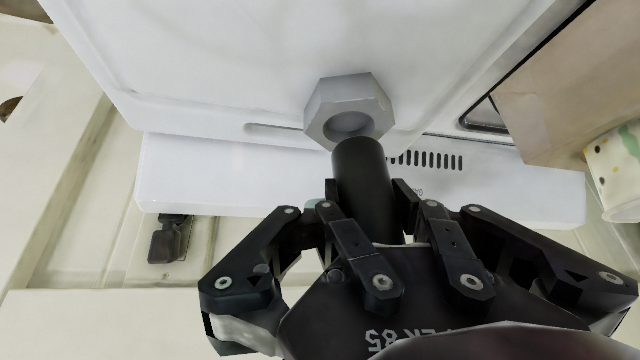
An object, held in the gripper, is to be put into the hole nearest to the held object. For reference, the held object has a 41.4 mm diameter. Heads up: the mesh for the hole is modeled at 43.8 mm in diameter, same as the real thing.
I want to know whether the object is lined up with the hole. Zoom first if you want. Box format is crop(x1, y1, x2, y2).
crop(250, 80, 470, 300)
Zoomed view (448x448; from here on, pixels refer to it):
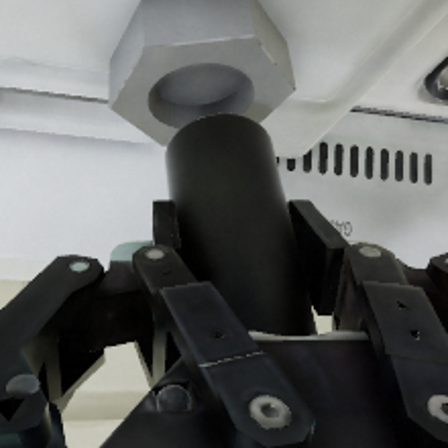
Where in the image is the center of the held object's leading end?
(217, 153)
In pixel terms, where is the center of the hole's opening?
(200, 100)
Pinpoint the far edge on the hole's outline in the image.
(204, 129)
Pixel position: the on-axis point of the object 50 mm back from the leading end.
(235, 261)
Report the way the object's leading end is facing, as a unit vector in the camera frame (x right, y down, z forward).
[-0.01, -0.75, 0.66]
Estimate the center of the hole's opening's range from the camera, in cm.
20.8 cm
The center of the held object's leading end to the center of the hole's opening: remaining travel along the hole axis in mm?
26.3 mm
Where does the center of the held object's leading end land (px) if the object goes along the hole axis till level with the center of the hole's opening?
(212, 98)
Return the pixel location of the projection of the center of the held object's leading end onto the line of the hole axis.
(205, 155)
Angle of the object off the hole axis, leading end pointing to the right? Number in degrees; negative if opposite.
-2
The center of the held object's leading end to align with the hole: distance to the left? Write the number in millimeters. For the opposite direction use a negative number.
4.6
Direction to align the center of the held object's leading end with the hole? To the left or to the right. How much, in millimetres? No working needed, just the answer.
left, 4.6 mm
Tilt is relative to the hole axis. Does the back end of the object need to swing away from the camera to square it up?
Yes
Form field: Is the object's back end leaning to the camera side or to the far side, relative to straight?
The back end leans 16° to the camera side.
